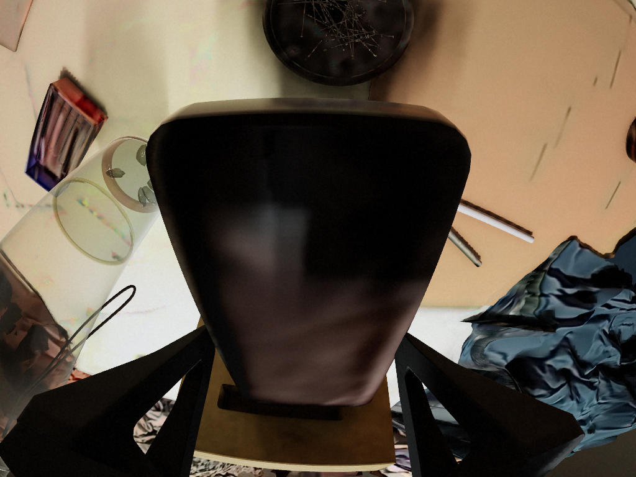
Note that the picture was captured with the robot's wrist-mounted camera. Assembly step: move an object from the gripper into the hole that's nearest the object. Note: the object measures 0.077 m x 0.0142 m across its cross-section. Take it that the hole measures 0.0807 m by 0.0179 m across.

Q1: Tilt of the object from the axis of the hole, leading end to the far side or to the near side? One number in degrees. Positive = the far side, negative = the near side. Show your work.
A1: Leading end at x=307, y=398
50 mm back along its center line: x=307, y=365
If it were straight, that would be at x=321, y=364
The difference has a component of 3.6 px to the near side
At about 1.78 px/mm, that's 3.6 / 1.78 = 2.0 mm
Its tail end leans asin(2.0 / 50) = 2° that way, so its leading end points to the far side
So: 2
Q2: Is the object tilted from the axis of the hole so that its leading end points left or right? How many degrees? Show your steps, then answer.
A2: Leading end at x=307, y=398
50 mm back along its center line: x=307, y=365
If it were straight, that would be at x=321, y=364
The difference has a component of 13.1 px left
At about 2.06 px/mm, that's 13.1 / 2.06 = 6.4 mm
Its tail end leans asin(6.4 / 50) = 7° that way, so its leading end points right
So: 7° right
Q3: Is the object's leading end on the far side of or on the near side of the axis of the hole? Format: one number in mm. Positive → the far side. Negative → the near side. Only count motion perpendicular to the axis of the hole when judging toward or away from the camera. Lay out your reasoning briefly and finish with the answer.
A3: Leading end at x=307, y=398, hole at x=281, y=404
Gap along the axis ≈ 6.7 mm
Pushed straight in, it lands at x=306, y=401
Its miss has a component of 9.3 px to the far side
Scale that way ≈ 1.4 px/mm
Offset = 9.3 / 1.4 = 6.6 mm
So: 6.6
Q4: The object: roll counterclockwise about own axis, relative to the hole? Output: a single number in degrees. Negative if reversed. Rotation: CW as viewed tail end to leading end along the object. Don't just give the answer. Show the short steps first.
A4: Across its leading end, its midline runs from x=255, y=395 to x=359, y=397
Matched to the hole, that would run from x=256, y=395 to x=359, y=398
So it's rolled about 1° counterclockwise
So: 1
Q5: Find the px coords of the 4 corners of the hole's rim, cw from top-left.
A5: x=221, y=383, x=343, y=395, x=344, y=420, x=216, y=407
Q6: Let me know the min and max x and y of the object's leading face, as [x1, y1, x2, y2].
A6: [254, 386, 360, 407]
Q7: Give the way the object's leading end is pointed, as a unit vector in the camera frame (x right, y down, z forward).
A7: [-0.03, 0.77, 0.64]
